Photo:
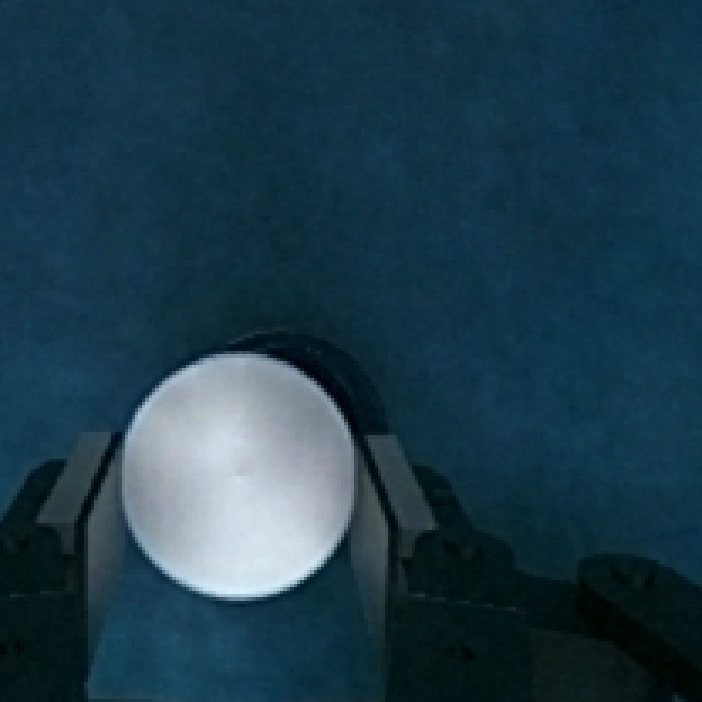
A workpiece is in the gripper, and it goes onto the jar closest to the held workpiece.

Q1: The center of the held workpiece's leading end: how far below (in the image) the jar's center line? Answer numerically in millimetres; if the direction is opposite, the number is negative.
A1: 3
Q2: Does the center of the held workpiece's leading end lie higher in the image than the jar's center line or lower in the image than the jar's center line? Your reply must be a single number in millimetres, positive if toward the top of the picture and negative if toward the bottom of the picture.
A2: -3
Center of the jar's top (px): (285, 445)
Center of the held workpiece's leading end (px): (239, 465)
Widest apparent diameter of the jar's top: 201 px
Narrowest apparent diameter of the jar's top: 195 px
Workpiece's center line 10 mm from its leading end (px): (238, 473)
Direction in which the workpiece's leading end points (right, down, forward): [-0.01, 0.09, 1.00]
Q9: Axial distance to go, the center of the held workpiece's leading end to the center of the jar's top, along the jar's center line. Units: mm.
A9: Unclear when looking along the axis: about 0 to 7 mm. A look from the side would help.
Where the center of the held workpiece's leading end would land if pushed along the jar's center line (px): (239, 462)
